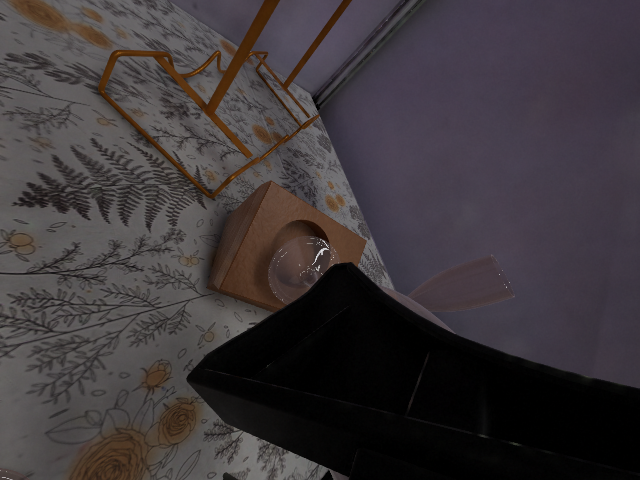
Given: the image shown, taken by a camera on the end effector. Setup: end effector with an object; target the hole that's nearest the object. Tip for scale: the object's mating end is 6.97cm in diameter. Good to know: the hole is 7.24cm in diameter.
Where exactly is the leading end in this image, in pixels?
[305, 272]
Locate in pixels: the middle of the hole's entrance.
[302, 254]
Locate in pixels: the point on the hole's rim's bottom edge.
[294, 288]
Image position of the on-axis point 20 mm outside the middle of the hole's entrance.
[312, 255]
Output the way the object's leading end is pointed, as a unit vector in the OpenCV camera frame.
[-0.29, -0.21, 0.93]
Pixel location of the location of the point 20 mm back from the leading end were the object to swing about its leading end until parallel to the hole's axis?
[316, 275]
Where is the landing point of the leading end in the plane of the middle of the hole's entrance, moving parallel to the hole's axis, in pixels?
[293, 268]
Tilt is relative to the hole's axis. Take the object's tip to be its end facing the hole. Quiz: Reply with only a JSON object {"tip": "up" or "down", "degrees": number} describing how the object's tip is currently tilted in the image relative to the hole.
{"tip": "up", "degrees": 14}
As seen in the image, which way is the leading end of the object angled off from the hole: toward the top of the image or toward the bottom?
top
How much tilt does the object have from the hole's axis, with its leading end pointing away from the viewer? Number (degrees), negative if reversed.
12
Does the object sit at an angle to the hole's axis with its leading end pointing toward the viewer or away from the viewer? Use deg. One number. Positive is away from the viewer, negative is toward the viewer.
12
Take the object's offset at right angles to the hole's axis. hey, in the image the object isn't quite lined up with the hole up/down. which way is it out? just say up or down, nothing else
down
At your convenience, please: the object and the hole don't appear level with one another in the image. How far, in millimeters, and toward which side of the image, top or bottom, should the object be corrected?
Toward the top, 17 mm
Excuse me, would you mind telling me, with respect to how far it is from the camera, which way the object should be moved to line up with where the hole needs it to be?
Farther from the camera
